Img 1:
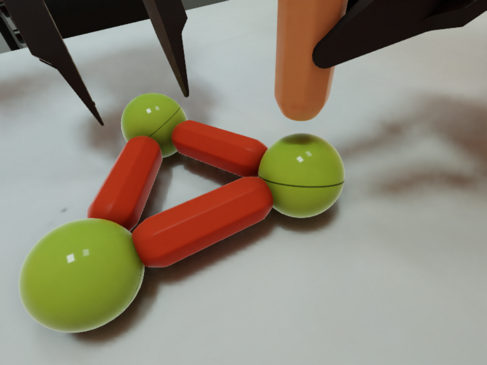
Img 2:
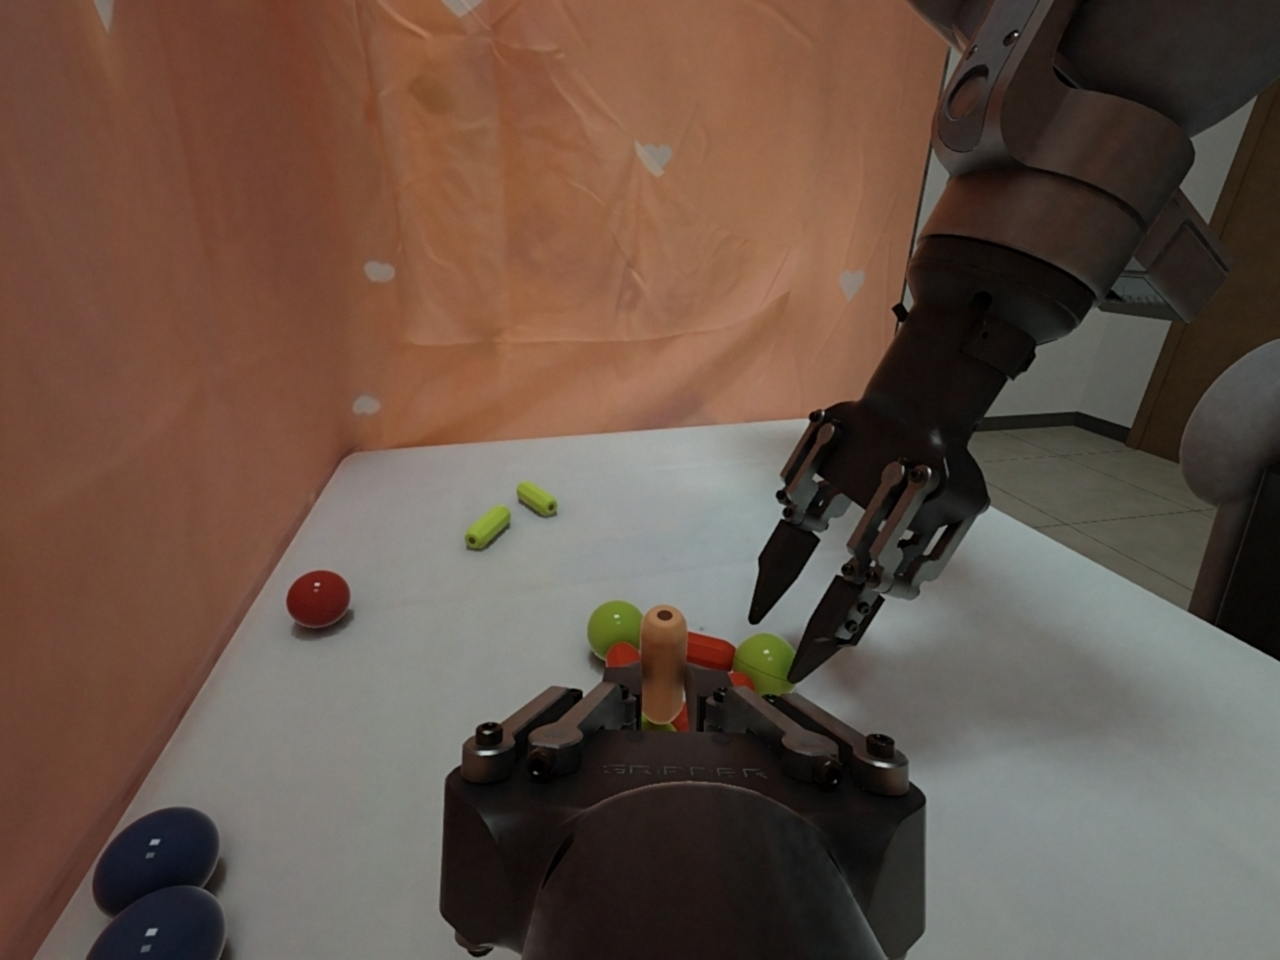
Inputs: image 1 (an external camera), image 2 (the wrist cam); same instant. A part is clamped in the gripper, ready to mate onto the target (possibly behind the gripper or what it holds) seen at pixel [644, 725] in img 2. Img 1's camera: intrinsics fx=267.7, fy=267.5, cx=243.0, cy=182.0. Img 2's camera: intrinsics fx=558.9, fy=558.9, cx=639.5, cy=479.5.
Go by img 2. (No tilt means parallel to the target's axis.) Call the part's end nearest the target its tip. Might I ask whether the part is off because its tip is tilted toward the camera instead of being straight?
No
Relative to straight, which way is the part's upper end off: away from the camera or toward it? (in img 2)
Its upper end is off toward the camera.
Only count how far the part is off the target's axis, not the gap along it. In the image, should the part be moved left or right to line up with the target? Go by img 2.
Left
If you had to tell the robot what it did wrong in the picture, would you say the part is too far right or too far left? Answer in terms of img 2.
I'd say it's too far right.
